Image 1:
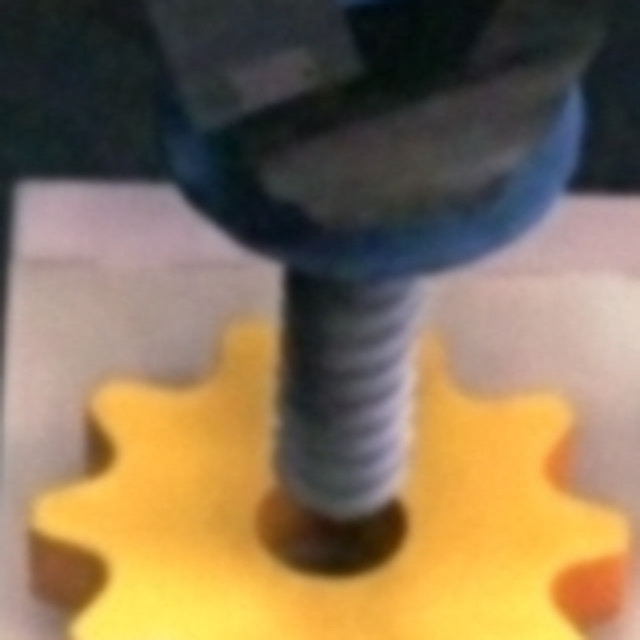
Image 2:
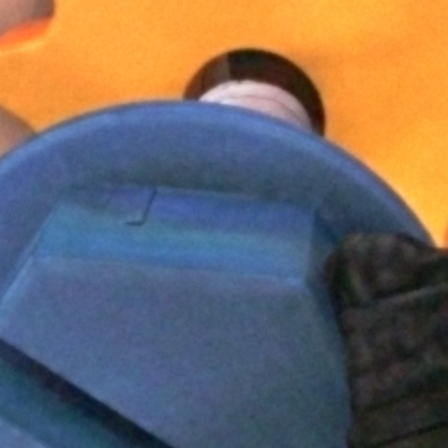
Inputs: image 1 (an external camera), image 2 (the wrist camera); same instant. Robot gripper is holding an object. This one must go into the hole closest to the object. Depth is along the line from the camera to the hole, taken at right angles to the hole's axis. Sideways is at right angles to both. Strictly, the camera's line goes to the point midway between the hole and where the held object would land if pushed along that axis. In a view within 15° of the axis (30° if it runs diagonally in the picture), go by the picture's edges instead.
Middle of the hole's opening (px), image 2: [252, 121]
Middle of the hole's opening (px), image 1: [331, 522]
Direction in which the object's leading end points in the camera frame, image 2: [0.14, -0.40, 0.91]
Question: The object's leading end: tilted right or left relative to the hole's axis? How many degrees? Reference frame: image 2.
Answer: 4.9 deg left
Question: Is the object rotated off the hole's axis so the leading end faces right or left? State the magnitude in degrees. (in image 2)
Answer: 4.9 deg left
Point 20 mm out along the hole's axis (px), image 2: [204, 200]
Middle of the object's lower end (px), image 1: [335, 474]
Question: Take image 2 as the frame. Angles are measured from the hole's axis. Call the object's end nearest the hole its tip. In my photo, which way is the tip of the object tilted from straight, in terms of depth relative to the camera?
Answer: Away from the camera
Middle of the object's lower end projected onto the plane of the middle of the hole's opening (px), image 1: [332, 524]
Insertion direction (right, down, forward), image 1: [-0.03, 0.66, 0.75]
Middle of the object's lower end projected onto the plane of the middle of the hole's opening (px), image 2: [255, 119]
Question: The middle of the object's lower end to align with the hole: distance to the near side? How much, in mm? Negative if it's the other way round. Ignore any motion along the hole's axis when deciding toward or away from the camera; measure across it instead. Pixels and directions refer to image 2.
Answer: -0.3
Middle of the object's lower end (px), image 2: [241, 142]
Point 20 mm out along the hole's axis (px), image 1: [339, 358]
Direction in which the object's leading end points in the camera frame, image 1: [-0.04, 0.57, 0.82]
